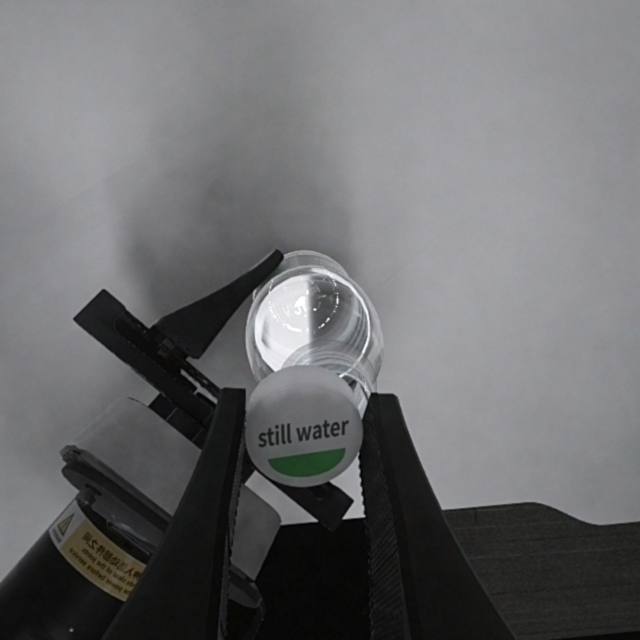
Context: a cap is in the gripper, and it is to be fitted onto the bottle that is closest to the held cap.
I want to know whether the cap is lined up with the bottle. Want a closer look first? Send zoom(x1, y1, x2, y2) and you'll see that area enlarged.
zoom(160, 330, 390, 560)
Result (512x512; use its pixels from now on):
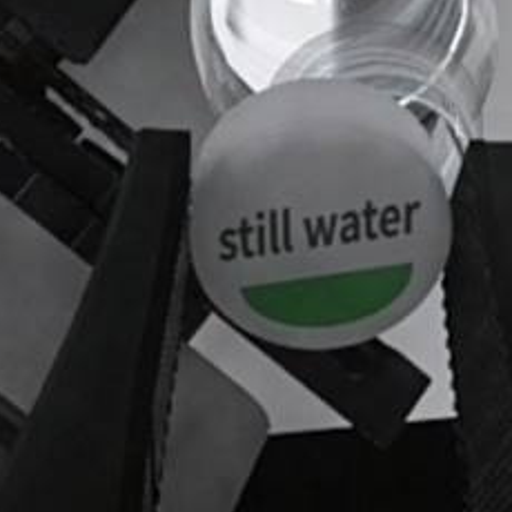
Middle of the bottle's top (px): (383, 179)
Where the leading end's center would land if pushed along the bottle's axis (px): (316, 183)
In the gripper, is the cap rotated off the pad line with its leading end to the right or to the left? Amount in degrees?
Left, 2 degrees
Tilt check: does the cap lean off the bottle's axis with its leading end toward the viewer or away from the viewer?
Toward
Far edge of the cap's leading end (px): (337, 294)
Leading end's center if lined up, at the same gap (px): (385, 185)
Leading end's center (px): (317, 190)
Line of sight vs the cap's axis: 30 degrees
